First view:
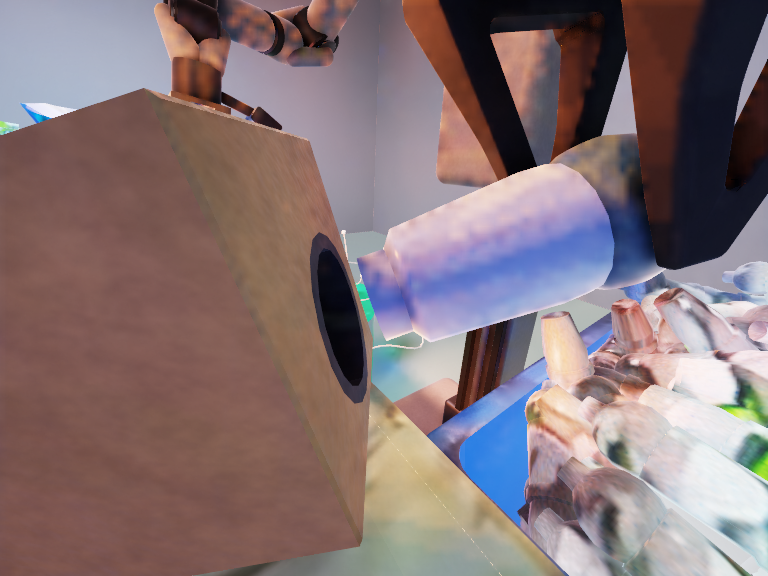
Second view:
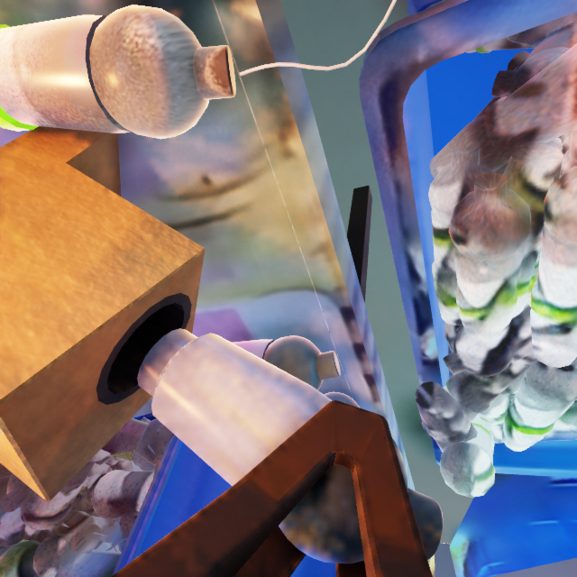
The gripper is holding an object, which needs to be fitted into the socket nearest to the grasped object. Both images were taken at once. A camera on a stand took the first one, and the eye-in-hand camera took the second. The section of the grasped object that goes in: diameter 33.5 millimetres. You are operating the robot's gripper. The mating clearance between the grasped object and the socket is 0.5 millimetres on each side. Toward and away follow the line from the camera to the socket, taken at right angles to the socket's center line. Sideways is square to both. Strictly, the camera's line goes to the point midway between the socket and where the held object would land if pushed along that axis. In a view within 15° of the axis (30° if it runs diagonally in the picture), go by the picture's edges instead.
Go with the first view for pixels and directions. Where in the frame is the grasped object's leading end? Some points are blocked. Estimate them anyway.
(371, 299)
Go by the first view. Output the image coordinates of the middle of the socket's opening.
(343, 315)
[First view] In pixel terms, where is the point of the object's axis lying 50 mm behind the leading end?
(557, 231)
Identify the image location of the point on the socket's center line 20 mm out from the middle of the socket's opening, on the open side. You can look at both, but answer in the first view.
(422, 296)
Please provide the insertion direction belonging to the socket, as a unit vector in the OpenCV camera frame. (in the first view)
[-0.97, 0.24, 0.09]
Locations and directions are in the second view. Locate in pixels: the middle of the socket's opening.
(149, 348)
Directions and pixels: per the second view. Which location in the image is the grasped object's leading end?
(165, 358)
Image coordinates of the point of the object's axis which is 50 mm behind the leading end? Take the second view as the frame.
(298, 451)
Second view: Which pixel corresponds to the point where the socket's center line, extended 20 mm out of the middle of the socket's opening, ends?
(198, 381)
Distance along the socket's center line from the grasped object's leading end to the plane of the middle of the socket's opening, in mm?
7.5 mm
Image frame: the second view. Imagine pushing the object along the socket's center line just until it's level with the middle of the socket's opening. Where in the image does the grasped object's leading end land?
(146, 346)
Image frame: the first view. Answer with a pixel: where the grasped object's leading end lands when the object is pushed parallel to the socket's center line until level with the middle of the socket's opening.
(343, 306)
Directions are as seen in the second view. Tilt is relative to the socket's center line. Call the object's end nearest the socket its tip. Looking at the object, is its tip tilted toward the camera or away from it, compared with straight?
away
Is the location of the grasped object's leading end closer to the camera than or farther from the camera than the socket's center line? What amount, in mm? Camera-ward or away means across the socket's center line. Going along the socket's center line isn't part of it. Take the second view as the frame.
closer, 3.0 mm
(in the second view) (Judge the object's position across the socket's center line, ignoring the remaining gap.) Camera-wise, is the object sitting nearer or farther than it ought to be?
nearer
